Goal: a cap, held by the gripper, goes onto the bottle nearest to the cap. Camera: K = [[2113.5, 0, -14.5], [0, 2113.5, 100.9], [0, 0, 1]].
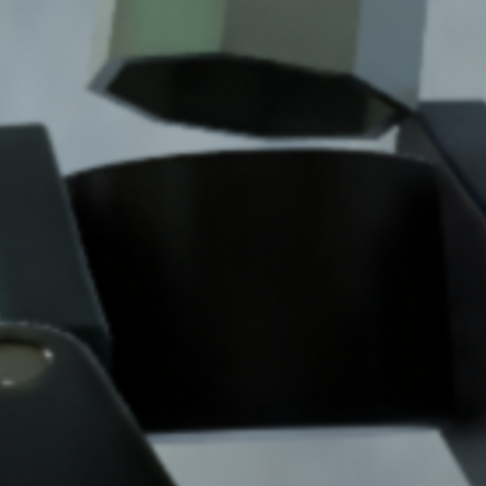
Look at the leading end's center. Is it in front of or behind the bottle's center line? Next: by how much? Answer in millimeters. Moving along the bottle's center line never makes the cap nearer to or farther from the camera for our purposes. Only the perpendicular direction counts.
behind, 3.5 mm
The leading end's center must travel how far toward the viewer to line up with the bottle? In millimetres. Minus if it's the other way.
3.5
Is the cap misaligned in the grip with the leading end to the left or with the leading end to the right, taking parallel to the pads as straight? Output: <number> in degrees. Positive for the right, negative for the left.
1
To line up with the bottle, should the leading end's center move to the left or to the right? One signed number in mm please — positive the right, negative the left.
-0.1
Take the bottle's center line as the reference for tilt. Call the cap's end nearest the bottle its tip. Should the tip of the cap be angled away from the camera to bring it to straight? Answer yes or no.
yes
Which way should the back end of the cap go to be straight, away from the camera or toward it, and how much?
Toward the camera, 4 degrees.
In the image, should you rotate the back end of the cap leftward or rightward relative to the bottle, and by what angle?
Leftward, 9°
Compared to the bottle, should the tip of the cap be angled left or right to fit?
Right.
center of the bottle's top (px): (247, 101)
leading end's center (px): (240, 178)
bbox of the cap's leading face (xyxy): [44, 145, 440, 205]
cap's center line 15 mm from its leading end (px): (251, 371)
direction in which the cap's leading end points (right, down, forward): [-0.04, -0.98, 0.18]
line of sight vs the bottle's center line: 76°
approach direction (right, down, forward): [0.13, -0.96, 0.23]
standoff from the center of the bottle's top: 5.3 mm
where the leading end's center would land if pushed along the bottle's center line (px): (247, 112)
